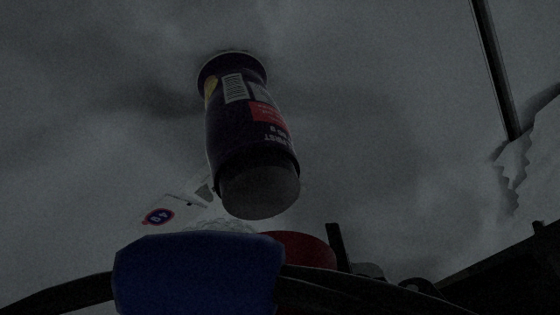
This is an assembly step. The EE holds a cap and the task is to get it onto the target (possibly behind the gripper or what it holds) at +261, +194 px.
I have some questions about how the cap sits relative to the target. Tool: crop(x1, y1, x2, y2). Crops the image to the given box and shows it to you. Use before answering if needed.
crop(90, 5, 400, 315)
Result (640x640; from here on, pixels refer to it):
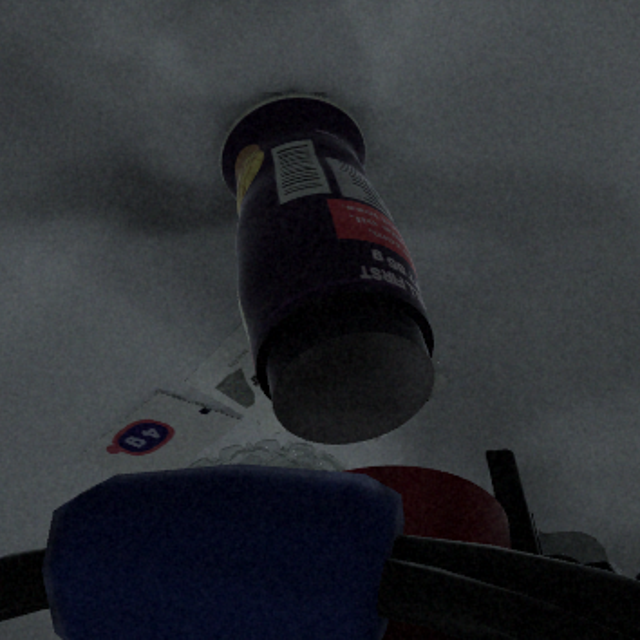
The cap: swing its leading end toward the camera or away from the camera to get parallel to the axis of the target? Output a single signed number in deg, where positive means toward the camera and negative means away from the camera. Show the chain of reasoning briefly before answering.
If it were straight, the cap would be seen about 59° from end-on
It's seen about 58° from end-on
Its back end leans 59 - 58 = 1° toward the camera, so its leading end points away from the camera
Final answer: 1
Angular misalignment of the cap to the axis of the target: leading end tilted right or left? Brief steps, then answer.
Leading end at (384, 539)
20 mm back along its center line: (389, 633)
If it were straight, that would be at (407, 631)
The difference has a component of 17.9 px left
At about 5.37 px/mm, that's 17.9 / 5.37 = 3.3 mm
Its back end leans asin(3.3 / 20) = 9° that way, so its leading end points right
Final answer: Right
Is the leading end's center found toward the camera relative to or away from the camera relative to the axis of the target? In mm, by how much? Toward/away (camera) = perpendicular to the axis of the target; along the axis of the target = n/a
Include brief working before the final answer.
Leading end at (384, 539), target at (354, 391)
Gap along the axis ≈ 50.9 mm
Pushed straight on, it lands at (338, 360)
Its miss has a component of 34.6 px toward the camera
Scale that way ≈ 2.66 px/mm
Offset = 34.6 / 2.66 = 13.0 mm
Final answer: Toward, 13.0 mm
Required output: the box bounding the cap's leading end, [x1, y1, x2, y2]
[259, 464, 508, 601]
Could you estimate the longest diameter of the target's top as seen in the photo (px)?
164 px
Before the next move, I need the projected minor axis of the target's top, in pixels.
106 px
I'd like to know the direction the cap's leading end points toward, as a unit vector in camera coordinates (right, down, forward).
[-0.06, -0.69, 0.72]
